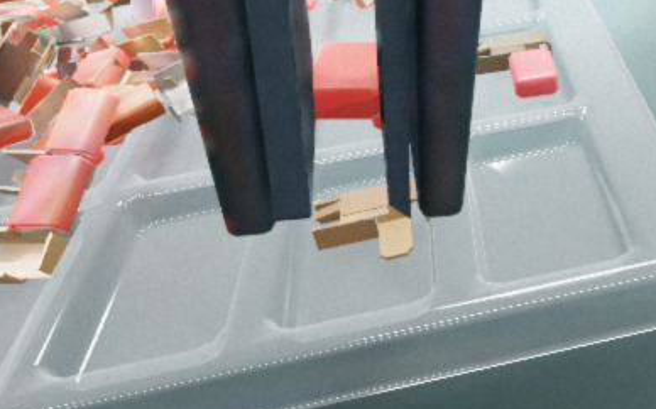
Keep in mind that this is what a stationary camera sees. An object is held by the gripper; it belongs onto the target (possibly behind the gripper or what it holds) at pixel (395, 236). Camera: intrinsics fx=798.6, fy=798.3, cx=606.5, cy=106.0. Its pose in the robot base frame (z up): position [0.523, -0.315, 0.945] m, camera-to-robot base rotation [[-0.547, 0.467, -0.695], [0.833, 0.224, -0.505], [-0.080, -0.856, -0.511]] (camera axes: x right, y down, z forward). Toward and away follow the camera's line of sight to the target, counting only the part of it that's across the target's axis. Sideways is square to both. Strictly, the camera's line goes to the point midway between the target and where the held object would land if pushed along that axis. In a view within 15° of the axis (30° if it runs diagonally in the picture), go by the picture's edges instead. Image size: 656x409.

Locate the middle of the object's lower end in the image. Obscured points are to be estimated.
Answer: [349, 98]
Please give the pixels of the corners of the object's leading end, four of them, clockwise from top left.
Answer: [320, 74], [389, 75], [382, 123], [304, 123]
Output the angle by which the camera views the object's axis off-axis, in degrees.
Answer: 61 deg
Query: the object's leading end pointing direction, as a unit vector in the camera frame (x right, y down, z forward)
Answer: [-0.10, 0.86, 0.49]
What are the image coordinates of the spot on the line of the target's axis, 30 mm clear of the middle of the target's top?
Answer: [339, 38]
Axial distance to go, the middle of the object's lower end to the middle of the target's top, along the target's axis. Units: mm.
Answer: 25.1 mm
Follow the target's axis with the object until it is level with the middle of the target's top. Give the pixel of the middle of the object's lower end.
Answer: [397, 264]
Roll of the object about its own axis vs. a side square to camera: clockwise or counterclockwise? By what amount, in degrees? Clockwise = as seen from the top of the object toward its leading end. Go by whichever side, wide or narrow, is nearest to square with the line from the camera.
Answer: Clockwise, 8 deg
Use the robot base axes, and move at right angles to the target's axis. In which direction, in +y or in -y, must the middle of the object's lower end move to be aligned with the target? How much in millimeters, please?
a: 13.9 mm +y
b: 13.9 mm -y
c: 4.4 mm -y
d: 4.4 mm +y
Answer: c
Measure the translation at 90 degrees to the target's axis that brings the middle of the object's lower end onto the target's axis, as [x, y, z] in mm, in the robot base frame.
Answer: [-3.8, -4.4, 0.0]
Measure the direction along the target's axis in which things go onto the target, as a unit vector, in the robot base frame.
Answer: [0.00, 0.00, -1.00]
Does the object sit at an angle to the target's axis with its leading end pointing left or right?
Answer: Left
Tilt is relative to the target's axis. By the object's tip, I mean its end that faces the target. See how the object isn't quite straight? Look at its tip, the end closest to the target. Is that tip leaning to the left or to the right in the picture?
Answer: Left
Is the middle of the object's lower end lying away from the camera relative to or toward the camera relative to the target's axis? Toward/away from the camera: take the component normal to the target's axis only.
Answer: Toward
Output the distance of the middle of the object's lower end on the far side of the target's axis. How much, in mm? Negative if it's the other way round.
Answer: -5.8
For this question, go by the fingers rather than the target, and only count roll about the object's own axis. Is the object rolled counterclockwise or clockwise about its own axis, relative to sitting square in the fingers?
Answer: Clockwise
